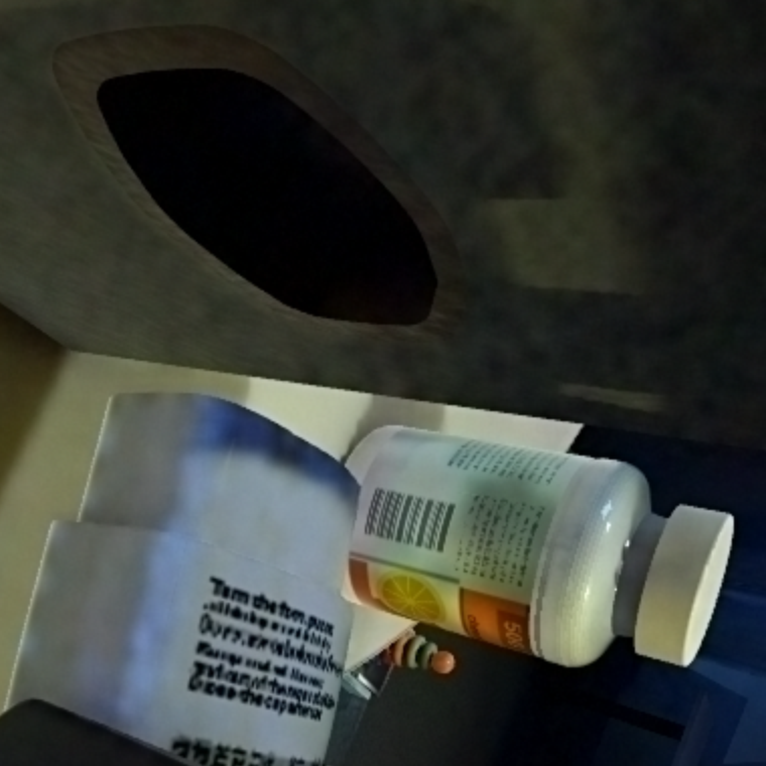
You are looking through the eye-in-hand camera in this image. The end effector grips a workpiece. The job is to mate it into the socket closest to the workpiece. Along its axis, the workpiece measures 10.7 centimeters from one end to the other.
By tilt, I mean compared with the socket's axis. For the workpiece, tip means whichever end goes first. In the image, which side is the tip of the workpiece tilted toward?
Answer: Left
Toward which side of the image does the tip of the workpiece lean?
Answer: Left
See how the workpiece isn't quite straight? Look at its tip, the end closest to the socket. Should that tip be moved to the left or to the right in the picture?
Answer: Right
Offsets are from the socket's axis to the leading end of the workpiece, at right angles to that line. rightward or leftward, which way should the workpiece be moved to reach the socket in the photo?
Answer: leftward
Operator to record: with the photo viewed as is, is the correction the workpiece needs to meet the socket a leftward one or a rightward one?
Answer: Leftward
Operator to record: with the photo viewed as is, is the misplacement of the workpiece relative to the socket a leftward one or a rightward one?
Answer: Rightward
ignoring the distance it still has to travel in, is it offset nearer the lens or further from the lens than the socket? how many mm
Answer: further from the lens, 25 mm
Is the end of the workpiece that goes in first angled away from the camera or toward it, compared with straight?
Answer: away
